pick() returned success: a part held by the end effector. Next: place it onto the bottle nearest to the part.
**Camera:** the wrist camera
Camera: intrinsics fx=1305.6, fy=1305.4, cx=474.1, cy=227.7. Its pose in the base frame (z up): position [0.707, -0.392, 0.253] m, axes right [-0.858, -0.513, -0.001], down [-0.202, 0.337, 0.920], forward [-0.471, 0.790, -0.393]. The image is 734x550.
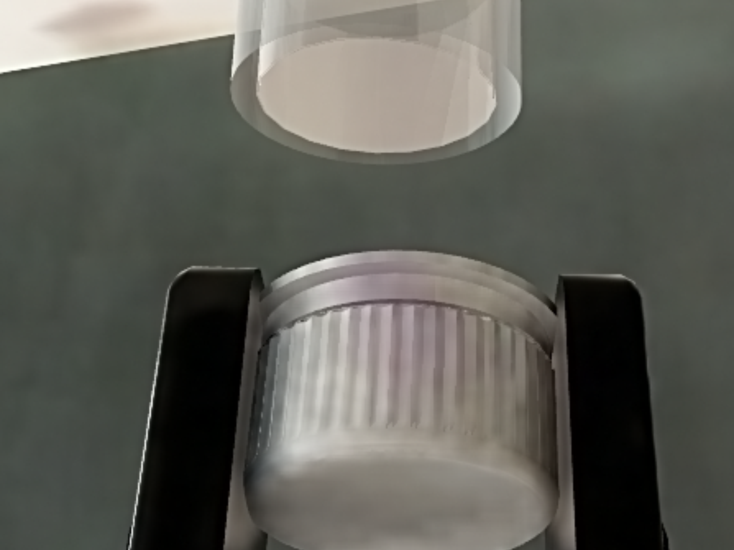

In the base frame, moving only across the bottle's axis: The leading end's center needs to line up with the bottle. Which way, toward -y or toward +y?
+y
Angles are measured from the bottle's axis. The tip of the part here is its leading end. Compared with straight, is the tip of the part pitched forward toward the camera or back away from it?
The tip is pitched back away from the camera.
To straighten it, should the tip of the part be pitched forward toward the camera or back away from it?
The tip should be pitched forward toward the camera.
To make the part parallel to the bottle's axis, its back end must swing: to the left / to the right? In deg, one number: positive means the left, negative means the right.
-1
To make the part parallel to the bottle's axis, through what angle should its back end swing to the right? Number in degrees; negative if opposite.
+1
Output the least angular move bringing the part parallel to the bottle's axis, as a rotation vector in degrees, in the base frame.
[-9, -6, 0]
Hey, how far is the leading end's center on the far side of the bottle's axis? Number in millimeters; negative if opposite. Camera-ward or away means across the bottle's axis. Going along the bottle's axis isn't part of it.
-0.4
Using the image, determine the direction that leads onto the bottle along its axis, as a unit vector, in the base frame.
[0.00, 0.00, -1.00]
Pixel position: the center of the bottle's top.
[377, 100]
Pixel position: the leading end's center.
[406, 332]
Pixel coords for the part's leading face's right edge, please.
[564, 338]
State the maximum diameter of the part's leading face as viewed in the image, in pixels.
320 px
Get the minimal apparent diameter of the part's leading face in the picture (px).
158 px
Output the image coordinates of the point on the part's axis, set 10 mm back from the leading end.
[402, 439]
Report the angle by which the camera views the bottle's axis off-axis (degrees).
61 degrees
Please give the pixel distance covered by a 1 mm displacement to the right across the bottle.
10.8
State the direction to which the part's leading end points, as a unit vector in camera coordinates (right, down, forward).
[0.00, -0.83, 0.56]
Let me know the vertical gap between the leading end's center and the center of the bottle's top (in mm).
22.7 mm
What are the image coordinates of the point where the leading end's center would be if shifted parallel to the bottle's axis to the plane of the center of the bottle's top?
[411, 99]
